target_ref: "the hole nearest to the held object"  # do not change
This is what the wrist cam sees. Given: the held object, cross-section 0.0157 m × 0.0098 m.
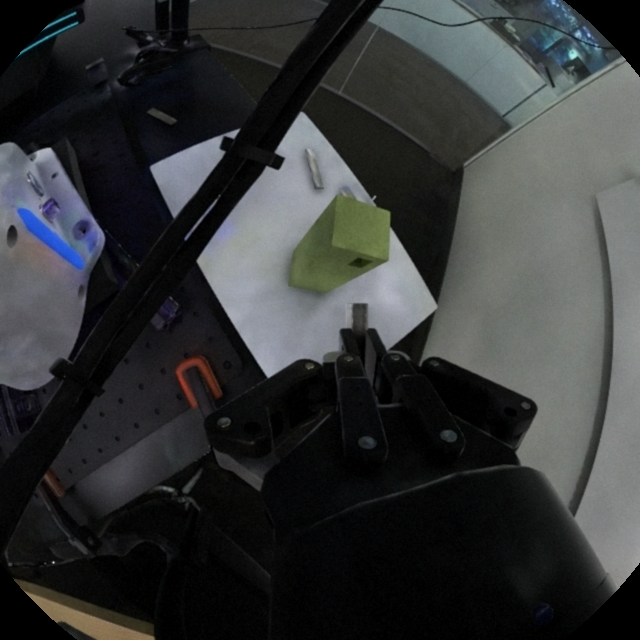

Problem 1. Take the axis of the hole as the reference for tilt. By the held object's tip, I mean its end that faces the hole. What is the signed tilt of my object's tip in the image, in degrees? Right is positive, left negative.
-4.8°

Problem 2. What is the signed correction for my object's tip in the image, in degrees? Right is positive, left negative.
4.8°

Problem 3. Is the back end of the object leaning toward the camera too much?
No

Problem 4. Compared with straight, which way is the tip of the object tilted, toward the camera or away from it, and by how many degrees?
Toward the camera, 10.4°

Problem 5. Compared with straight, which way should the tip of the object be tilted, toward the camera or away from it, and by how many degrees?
Away from the camera, 10.4°
